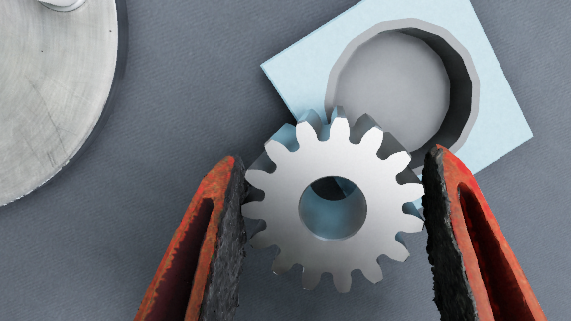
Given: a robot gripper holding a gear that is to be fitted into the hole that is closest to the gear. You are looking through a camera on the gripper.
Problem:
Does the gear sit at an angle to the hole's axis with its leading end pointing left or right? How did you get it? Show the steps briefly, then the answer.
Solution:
Leading end at x=333, y=176
20 mm back along its center line: x=332, y=200
If it were straight, that would be at x=343, y=203
The difference has a component of 10.6 px left
At about 4.1 px/mm, that's 10.6 / 4.1 = 2.6 mm
Its tail end leans asin(2.6 / 20) = 7° that way, so its leading end points right
=> Right

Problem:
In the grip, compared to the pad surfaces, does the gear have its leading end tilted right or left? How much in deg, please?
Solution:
0°

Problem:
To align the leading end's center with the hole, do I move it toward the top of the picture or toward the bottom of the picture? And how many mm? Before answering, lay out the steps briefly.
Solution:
Leading end at x=333, y=176, hole at x=404, y=101
Gap along the axis ≈ 6.3 mm
Pushed straight in, it lands at x=330, y=169
Its miss has a component of 66.3 px toward the bottom of the picture
Scale that way ≈ 3.09 px/mm
Offset = 66.3 / 3.09 = 21.5 mm
=> Up, 21.5 mm

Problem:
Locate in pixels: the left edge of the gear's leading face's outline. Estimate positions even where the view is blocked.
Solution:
x=262, y=175

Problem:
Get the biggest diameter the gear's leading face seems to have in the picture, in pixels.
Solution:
140 px

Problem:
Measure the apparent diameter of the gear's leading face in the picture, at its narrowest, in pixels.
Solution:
135 px

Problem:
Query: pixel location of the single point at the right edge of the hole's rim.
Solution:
x=472, y=100

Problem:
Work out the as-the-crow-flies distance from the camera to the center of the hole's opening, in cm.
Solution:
10.9 cm

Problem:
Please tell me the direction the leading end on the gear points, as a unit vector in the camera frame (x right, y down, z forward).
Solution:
[0.02, -0.15, 0.99]

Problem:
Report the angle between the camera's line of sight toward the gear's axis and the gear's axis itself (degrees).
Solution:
17°

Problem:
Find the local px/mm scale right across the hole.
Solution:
3.1
